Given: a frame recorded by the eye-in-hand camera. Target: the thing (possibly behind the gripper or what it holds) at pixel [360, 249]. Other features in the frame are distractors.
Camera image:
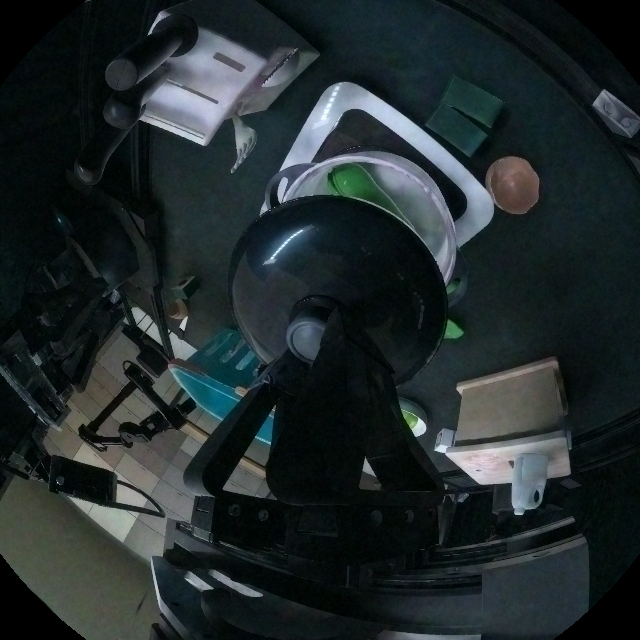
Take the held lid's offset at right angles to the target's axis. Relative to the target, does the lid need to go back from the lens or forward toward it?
Forward toward the lens, 9.1 mm.
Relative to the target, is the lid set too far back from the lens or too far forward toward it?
Too far back from the lens, 9.1 mm.
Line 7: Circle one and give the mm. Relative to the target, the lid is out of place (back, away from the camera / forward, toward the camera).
Back, away from the camera, 9.1 mm
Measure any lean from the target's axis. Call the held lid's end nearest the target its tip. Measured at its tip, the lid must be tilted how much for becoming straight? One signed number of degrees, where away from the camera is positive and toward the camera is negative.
-14.5°
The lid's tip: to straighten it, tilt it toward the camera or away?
Toward, by 14.5°.
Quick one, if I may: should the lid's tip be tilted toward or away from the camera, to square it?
Toward
